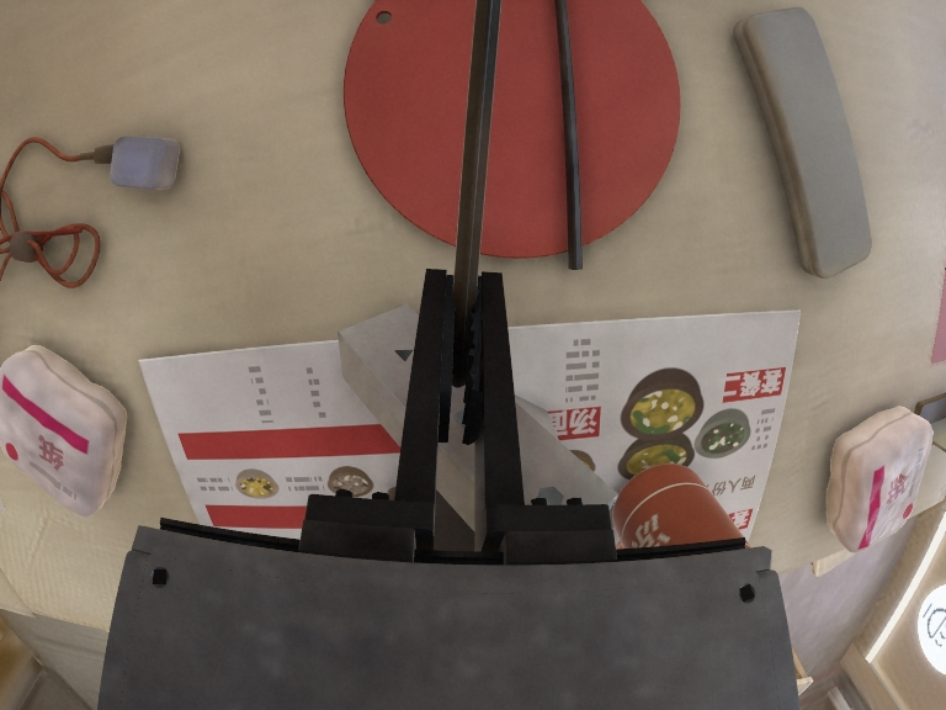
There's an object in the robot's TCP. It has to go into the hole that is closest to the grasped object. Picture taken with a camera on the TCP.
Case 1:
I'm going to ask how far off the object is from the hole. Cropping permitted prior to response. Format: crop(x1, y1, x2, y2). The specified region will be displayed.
crop(360, 280, 560, 480)
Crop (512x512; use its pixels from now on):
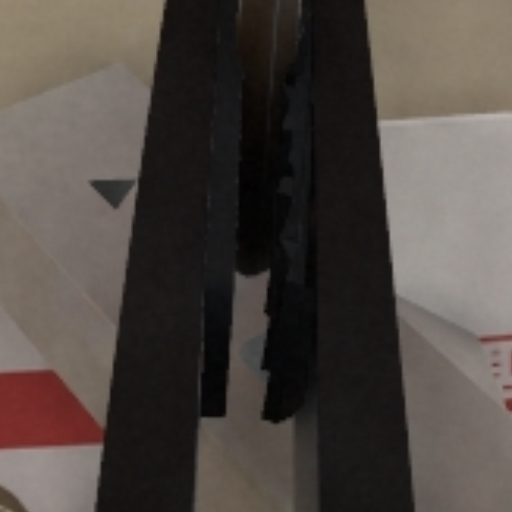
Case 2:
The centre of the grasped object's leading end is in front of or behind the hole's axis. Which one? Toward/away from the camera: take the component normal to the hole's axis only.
in front
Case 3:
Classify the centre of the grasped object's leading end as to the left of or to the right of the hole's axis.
left
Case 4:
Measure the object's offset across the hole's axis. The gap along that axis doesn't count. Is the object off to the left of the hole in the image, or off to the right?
It's off to the left.
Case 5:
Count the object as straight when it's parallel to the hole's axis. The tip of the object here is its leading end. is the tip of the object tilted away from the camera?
no
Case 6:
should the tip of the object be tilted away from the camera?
yes
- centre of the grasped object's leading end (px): [250, 259]
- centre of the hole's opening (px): [278, 356]
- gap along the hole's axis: 22 mm
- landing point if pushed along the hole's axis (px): [239, 370]
